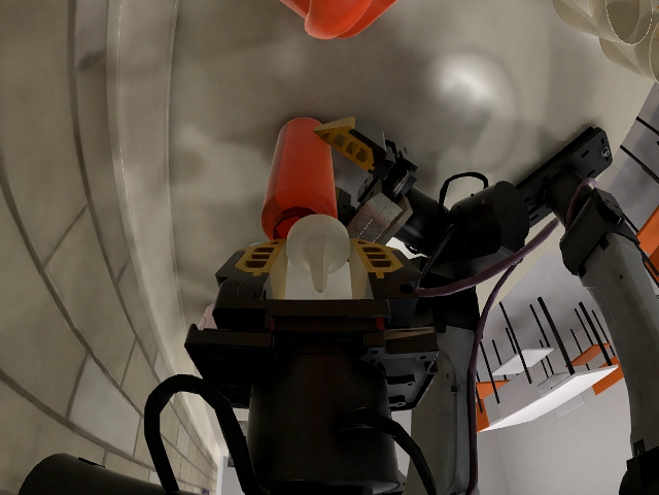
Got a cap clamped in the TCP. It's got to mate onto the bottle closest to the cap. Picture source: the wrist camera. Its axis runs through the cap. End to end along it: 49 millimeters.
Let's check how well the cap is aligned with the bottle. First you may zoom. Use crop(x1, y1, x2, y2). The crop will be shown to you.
crop(250, 200, 390, 340)
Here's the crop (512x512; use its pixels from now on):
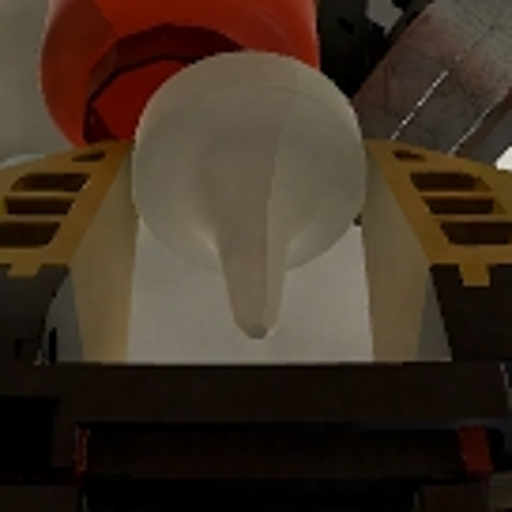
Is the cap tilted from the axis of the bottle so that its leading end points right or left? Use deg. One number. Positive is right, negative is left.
-1
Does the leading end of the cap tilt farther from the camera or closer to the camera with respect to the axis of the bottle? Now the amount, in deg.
11 deg farther
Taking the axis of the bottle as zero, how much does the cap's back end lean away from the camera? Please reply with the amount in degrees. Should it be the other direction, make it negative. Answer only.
-11
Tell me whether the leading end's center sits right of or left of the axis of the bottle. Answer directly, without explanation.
Right
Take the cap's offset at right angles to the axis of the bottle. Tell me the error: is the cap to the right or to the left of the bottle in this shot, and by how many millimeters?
To the right, 12.9 millimeters
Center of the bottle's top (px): (176, 129)
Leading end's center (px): (247, 149)
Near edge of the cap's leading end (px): (251, 47)
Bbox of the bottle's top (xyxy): [83, 55, 270, 195]
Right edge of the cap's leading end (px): (360, 151)
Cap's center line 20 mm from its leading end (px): (251, 214)
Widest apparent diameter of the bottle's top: 188 px
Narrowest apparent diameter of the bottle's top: 140 px
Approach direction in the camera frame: [-0.04, -0.69, 0.72]
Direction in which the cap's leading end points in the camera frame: [-0.06, -0.55, 0.84]
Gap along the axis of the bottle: 5.3 mm
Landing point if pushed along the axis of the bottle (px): (247, 129)
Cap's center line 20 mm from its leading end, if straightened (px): (249, 231)
